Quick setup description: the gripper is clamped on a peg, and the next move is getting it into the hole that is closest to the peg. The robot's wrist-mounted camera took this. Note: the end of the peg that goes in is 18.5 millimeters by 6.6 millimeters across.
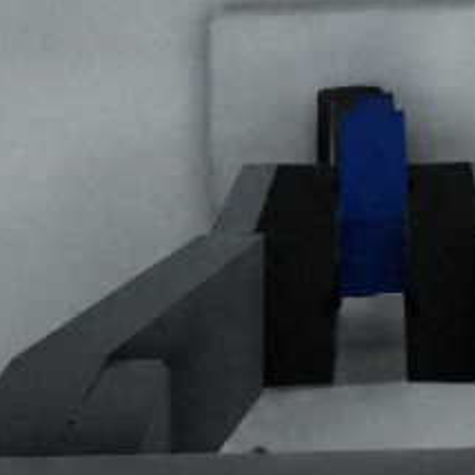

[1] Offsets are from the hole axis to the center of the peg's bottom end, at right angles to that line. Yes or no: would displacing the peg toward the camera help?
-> No

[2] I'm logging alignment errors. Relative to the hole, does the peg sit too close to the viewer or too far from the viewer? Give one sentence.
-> It sits too close to the viewer.

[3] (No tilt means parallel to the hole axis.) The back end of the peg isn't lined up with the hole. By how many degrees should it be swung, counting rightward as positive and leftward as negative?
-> +2.1°

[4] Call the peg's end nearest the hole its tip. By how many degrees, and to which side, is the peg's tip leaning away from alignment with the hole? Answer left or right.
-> 2.1 degrees, right

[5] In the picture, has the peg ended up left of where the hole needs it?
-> No

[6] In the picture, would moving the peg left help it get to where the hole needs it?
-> Yes
